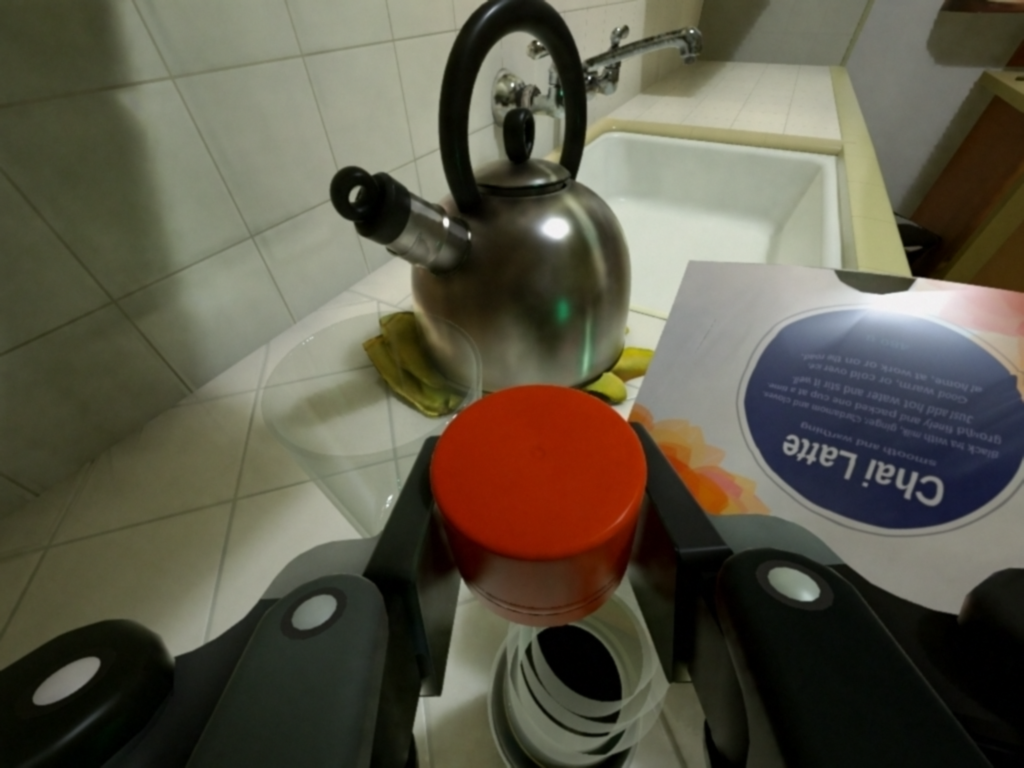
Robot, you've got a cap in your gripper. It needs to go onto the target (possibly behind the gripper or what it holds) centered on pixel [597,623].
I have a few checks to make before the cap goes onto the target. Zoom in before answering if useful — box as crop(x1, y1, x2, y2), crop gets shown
crop(400, 208, 960, 768)
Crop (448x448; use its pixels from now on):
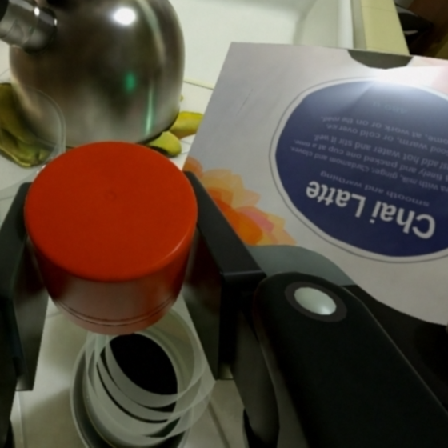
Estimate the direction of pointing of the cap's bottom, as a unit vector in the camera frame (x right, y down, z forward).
[0.08, 0.75, 0.66]
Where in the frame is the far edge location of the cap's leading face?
(128, 204)
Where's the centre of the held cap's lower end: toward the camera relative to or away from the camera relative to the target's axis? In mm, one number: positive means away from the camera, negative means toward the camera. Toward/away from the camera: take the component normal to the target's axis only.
9.9
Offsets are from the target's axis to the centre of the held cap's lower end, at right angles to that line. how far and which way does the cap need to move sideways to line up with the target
12.9 mm right
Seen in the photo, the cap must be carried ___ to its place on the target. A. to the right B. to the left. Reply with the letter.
A
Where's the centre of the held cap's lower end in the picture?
(112, 258)
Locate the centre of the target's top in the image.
(157, 332)
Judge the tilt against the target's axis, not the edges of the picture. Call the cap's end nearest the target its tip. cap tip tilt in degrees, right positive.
4
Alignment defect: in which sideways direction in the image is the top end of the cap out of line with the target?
Left
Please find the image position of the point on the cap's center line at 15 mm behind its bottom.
(109, 219)
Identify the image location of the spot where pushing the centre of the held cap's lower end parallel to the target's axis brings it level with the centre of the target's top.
(111, 269)
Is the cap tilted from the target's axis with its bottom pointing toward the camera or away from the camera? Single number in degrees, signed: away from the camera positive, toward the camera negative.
-3
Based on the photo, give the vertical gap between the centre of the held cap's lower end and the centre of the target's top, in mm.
6.0
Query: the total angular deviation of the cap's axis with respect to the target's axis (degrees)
5
